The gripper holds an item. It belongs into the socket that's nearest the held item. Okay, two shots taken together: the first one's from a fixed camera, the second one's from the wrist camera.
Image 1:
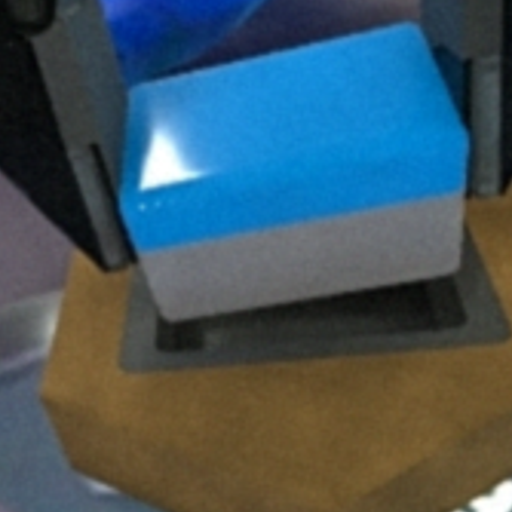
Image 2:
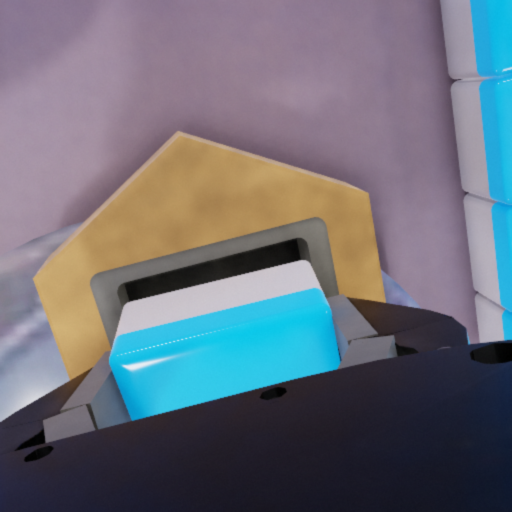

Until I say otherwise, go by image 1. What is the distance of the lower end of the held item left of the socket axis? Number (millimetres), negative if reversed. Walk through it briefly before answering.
Leading end at [296, 233], socket at [299, 270]
Gap along the axis ≈ 8.6 mm
Pushed straight in, it lands at [298, 270]
Its miss has a component of 0.9 px left
Scale that way ≈ 5.15 px/mm
Offset = 0.9 / 5.15 = 0.2 mm
So: 0.2

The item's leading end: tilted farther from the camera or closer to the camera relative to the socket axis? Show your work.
Leading end at [296, 233]
20 mm back along its center line: [281, 143]
If it were straight, that would be at [292, 134]
The difference has a component of 6.3 px closer to the camera
At about 2.9 px/mm, that's 6.3 / 2.9 = 2.2 mm
Its rear end leans asin(2.2 / 20) = 6° that way, so its leading end points farther from the camera
So: farther

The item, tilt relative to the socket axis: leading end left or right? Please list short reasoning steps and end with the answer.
Leading end at [296, 233]
20 mm back along its center line: [281, 143]
If it were straight, that would be at [292, 134]
The difference has a component of 10.5 px left
At about 6.05 px/mm, that's 10.5 / 6.05 = 1.7 mm
Its rear end leans asin(1.7 / 20) = 5° that way, so its leading end points right
So: right

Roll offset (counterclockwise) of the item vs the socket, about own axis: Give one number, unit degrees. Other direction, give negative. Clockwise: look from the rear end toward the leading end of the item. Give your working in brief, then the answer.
Across its leading end, its midline runs from [165, 258] to [437, 207]
Matched to the socket, that would run from [165, 257] to [438, 209]
So it's rolled about 1° counterclockwise
So: 1
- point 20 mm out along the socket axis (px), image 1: [295, 180]
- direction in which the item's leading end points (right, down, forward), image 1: [0.23, 0.61, 0.76]
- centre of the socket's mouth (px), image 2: [228, 324]
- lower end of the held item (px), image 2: [231, 336]
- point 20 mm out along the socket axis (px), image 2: [236, 354]
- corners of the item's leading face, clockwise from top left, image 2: [121, 301], [309, 256], [331, 367], [160, 409]
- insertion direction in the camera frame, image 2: [-0.16, -0.27, 0.95]
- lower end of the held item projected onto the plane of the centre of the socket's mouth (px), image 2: [227, 324]

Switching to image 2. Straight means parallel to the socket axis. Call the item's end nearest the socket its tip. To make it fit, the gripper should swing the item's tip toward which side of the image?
Left

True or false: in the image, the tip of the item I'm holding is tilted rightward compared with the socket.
True

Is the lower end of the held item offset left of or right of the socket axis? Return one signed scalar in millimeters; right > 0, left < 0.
-0.2
